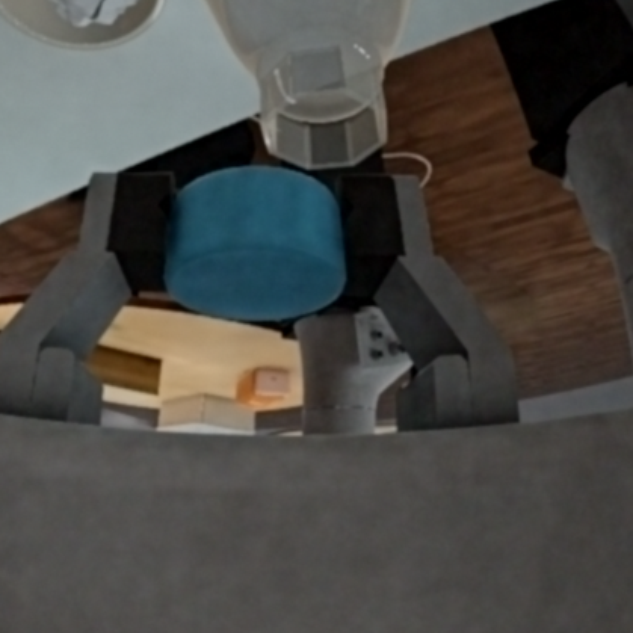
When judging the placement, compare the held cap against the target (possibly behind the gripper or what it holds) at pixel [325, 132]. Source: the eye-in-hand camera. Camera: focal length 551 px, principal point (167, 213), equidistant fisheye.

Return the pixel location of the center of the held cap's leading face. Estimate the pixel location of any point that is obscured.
(254, 214)

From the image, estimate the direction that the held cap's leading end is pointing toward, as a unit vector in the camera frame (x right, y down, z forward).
[0.08, -0.85, 0.53]

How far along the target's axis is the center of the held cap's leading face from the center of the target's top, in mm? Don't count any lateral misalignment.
16 mm

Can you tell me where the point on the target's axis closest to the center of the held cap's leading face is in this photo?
(330, 205)

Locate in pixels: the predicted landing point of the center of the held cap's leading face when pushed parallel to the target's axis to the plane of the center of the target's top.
(256, 142)

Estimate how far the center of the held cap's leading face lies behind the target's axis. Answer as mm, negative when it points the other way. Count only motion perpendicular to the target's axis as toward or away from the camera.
3

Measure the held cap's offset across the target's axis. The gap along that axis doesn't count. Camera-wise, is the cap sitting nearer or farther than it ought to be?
farther

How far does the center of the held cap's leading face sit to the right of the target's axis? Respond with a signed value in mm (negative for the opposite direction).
-14

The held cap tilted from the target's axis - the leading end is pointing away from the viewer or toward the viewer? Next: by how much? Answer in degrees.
away, 1.9°

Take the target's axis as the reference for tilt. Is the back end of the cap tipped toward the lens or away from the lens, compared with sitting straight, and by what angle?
Toward the lens, 1.9°
